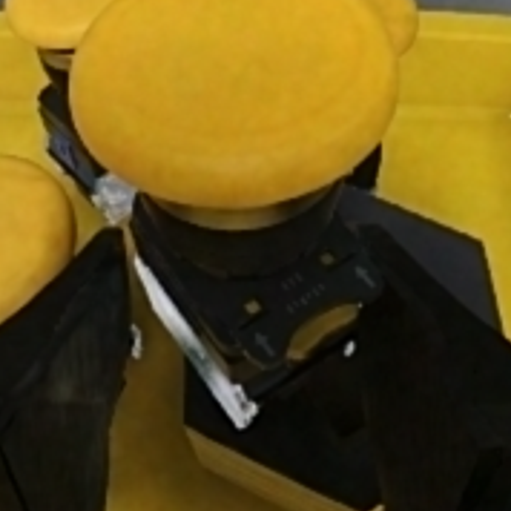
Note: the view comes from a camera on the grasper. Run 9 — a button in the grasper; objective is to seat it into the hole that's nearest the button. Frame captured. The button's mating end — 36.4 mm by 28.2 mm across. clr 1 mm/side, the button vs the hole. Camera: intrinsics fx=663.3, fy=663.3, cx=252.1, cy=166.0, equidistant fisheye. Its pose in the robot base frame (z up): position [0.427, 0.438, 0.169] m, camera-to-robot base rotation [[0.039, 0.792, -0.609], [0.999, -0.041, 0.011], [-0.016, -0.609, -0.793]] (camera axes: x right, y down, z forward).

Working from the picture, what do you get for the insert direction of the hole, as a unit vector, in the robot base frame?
[0.00, 0.00, -1.00]
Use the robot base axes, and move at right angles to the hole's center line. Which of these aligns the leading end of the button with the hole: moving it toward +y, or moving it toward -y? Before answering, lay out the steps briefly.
Move to the right ≈ 19.2 mm, along [0.19, 0.98, 0.00]
Move further from the camera ≈ 4.5 mm, along [-0.98, 0.19, 0.00]
y: 19.2 × 0.98 + 4.5 × 0.19 = 19.7 mm
Answer: +y
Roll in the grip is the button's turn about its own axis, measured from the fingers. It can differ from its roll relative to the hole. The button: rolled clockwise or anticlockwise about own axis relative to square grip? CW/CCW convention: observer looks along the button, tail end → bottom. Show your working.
Across its bottom, its midline runs from [194, 366] to [309, 292]
Square in the fingers, that would run from [183, 329] to [323, 326]
So it's rolled about 34° anticlockwise
Answer: anticlockwise
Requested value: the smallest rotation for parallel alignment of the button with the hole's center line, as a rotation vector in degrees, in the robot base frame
[-1, 1, 0]
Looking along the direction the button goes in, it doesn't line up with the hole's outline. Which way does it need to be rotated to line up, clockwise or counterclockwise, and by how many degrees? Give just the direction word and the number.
clockwise 3
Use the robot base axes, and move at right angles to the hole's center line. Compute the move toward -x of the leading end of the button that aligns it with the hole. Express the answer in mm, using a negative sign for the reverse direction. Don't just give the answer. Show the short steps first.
Move to the right ≈ 19.2 mm, along [0.19, 0.98, 0.00]
Move further from the camera ≈ 4.5 mm, along [-0.98, 0.19, 0.00]
x: 19.2 × 0.19 + 4.5 × -0.98 = -0.8 mm
Answer: +0.8
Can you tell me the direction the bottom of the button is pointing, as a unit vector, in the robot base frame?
[0.01, 0.02, -1.00]
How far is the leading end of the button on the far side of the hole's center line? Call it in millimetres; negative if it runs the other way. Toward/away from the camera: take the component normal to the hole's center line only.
-4.5
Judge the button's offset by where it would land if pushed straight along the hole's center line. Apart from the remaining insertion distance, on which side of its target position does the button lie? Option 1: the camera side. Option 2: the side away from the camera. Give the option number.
1
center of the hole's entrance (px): [348, 327]
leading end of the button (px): [253, 328]
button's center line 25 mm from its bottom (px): [248, 267]
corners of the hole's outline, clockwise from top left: [237, 292], [352, 228], [461, 359], [341, 441]
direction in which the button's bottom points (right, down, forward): [0.03, 0.62, 0.79]
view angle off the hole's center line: 25 degrees
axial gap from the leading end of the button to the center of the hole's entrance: 4.0 mm
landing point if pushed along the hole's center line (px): [253, 336]
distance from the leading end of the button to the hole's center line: 19.7 mm
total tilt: 1 degree
